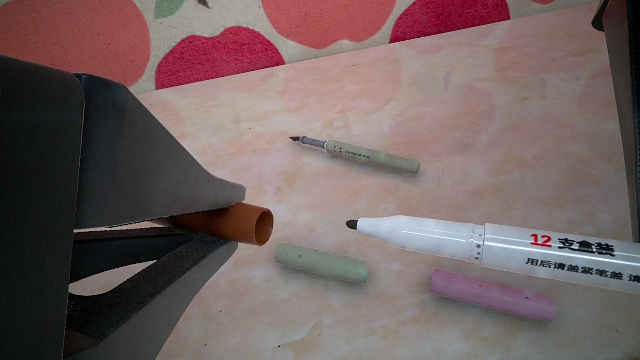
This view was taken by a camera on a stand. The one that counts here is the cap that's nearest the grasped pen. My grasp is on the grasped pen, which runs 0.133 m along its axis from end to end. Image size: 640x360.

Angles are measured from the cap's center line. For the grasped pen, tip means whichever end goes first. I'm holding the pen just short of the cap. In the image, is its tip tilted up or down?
Down
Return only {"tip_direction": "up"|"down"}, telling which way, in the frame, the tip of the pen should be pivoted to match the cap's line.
{"tip_direction": "up"}
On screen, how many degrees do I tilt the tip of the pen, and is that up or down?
2°, up
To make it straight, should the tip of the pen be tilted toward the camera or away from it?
The tip should be tilted 3° away from the camera.
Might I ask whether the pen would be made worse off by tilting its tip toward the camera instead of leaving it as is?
Yes
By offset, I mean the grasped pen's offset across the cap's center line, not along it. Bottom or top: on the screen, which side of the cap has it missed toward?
top
